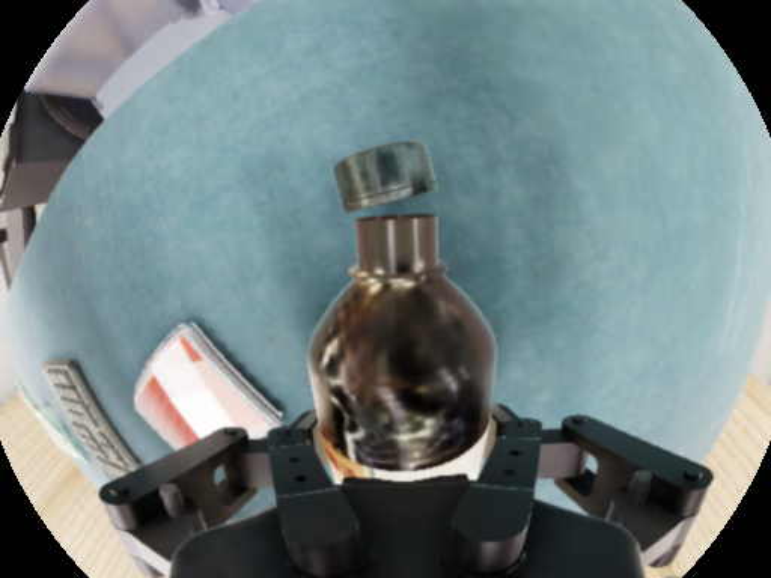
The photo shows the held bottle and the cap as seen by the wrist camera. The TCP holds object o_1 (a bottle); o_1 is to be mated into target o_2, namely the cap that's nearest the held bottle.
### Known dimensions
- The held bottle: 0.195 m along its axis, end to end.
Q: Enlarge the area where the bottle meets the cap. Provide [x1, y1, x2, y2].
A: [280, 160, 580, 460]
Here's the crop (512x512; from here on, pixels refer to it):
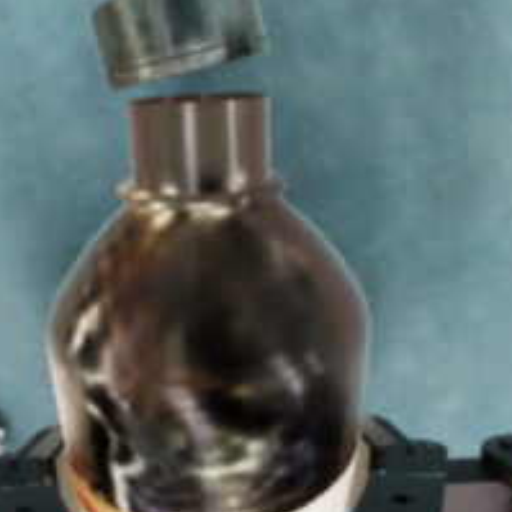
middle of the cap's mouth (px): [189, 71]
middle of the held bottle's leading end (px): [197, 97]
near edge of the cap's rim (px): [189, 71]
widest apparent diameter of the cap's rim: 152 px
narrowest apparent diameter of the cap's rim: 3 px
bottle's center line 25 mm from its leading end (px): [204, 230]
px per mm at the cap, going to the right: 5.5
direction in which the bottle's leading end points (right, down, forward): [-0.06, -0.95, -0.30]
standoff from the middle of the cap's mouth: 5 mm
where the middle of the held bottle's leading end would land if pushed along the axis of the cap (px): [190, 71]
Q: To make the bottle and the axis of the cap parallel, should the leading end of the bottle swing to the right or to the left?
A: left
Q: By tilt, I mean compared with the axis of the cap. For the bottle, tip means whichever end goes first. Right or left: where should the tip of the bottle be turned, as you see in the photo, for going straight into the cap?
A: left
